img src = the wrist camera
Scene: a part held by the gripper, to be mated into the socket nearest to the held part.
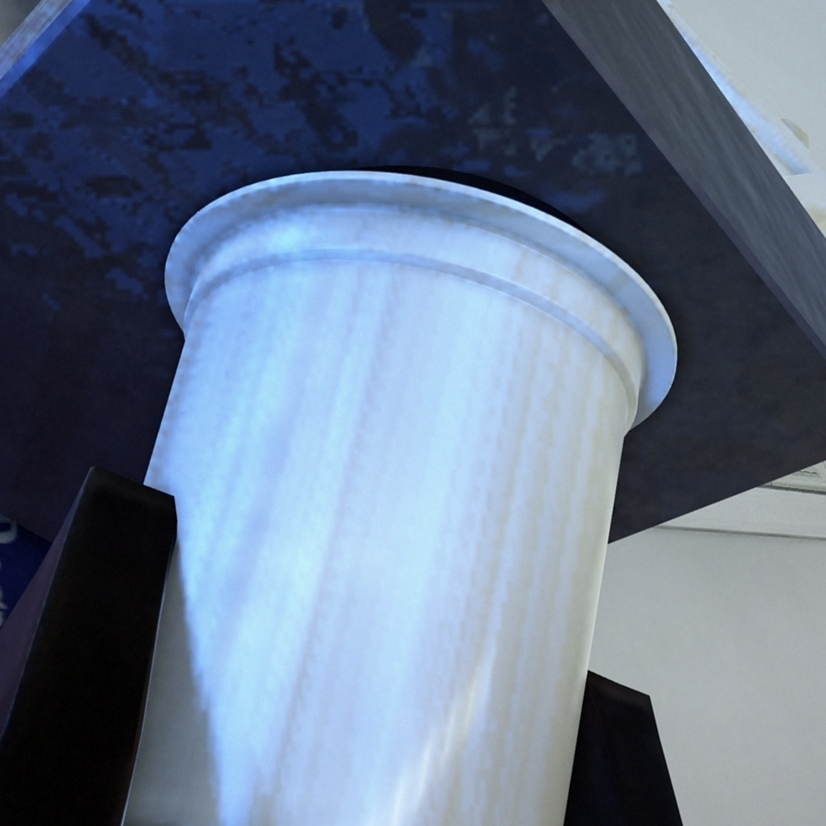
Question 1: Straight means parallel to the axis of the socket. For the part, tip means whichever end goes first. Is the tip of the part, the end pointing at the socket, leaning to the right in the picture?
Yes
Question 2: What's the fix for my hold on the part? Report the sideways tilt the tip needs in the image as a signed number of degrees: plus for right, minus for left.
-5°
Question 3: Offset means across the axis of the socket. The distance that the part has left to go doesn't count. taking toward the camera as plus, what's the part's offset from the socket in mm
+12 mm
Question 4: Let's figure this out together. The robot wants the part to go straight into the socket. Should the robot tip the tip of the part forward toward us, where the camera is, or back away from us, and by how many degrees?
Back away from us, 16 degrees.
